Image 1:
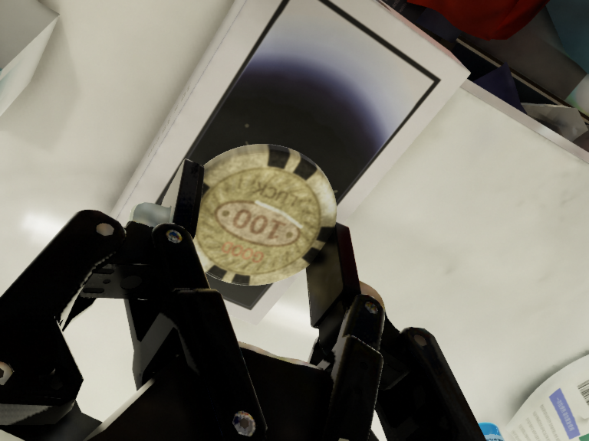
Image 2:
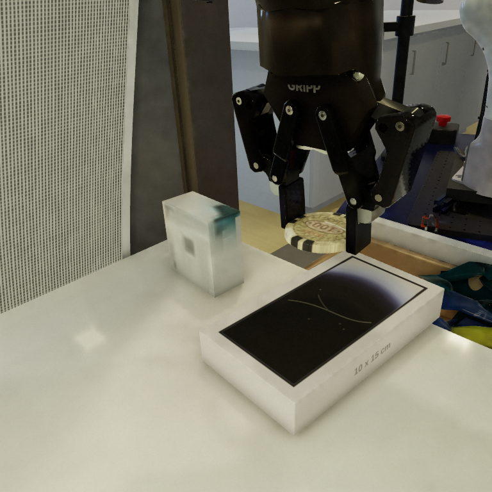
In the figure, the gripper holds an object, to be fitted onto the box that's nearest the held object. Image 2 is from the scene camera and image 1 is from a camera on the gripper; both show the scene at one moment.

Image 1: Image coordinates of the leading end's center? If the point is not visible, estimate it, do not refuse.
(256, 214)
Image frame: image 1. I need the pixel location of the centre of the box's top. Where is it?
(267, 173)
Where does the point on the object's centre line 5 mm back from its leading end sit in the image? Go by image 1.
(257, 222)
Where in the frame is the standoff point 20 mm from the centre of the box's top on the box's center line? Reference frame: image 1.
(270, 196)
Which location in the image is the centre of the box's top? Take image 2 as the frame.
(327, 308)
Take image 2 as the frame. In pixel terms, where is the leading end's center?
(323, 235)
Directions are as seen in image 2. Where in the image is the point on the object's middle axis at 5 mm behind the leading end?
(323, 229)
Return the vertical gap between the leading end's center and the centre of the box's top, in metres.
0.0553 m
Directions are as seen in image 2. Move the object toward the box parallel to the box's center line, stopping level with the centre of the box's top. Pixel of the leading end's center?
(321, 296)
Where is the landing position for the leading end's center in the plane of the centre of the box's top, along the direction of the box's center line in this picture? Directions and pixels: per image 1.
(252, 145)
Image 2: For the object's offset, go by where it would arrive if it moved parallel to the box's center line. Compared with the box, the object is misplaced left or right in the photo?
Left
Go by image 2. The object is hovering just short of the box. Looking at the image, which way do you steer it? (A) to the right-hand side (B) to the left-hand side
A
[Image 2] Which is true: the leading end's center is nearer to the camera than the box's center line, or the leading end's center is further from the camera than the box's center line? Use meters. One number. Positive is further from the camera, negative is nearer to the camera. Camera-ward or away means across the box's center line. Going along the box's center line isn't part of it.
0.0157
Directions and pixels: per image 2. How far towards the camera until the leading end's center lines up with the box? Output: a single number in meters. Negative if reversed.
0.0157
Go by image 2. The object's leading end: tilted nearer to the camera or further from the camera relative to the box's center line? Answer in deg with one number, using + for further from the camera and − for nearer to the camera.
-0.9
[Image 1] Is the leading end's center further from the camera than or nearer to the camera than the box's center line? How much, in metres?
nearer, 0.0154 m
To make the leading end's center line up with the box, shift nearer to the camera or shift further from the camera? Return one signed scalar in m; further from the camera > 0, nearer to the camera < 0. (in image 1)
0.0154
